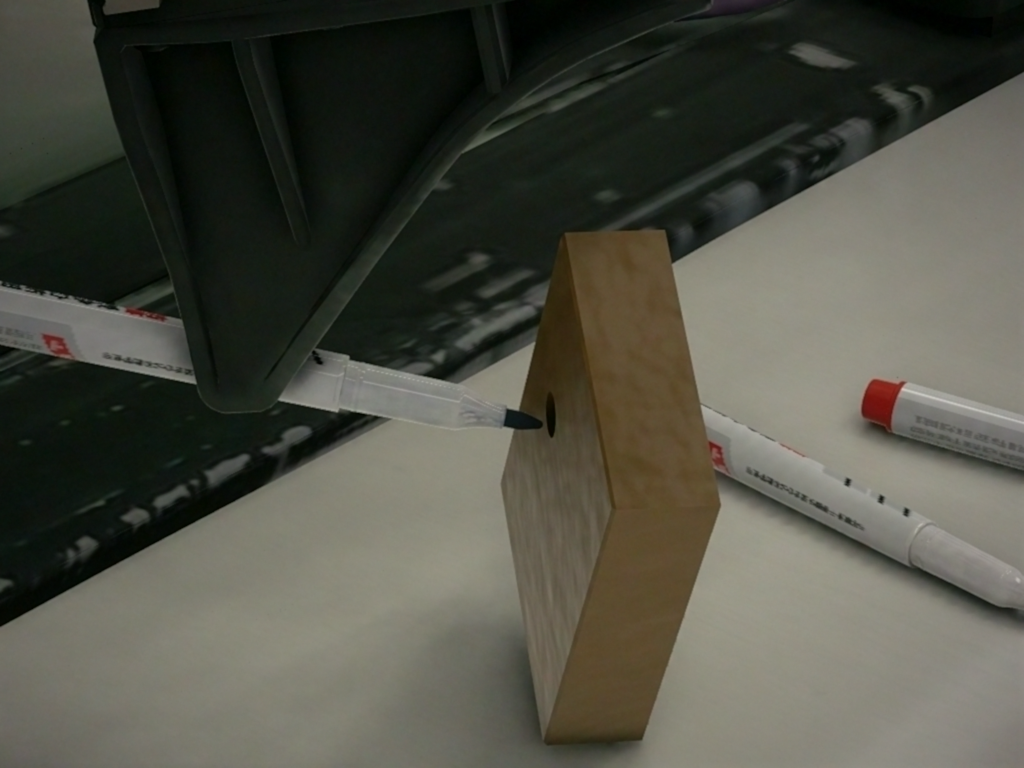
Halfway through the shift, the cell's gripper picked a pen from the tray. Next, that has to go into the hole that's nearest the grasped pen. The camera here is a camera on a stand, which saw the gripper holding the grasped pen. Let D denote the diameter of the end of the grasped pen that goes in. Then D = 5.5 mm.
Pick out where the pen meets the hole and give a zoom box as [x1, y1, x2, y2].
[380, 320, 620, 560]
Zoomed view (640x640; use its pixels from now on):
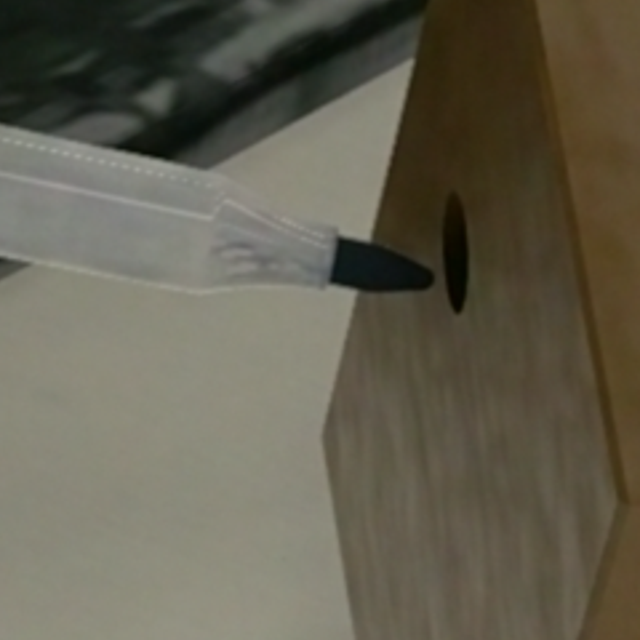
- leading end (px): (434, 280)
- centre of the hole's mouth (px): (455, 252)
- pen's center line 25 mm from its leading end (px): (62, 203)
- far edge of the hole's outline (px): (442, 252)
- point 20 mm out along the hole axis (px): (157, 263)
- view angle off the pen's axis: 88.0 degrees
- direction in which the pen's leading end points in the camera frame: [0.98, 0.20, 0.02]
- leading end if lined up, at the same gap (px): (428, 253)
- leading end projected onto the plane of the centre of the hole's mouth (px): (461, 279)
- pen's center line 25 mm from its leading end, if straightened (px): (60, 295)
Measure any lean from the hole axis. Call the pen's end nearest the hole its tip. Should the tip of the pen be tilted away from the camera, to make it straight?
Yes
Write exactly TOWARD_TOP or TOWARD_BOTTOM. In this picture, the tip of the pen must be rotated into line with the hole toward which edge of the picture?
TOWARD_TOP
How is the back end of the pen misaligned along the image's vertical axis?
Tilted up
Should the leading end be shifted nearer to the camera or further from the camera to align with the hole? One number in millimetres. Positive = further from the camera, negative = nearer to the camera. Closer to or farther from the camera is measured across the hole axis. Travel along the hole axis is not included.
2
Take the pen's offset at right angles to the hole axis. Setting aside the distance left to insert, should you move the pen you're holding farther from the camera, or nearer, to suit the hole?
Farther
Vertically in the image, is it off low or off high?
Low
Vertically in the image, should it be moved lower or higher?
Higher
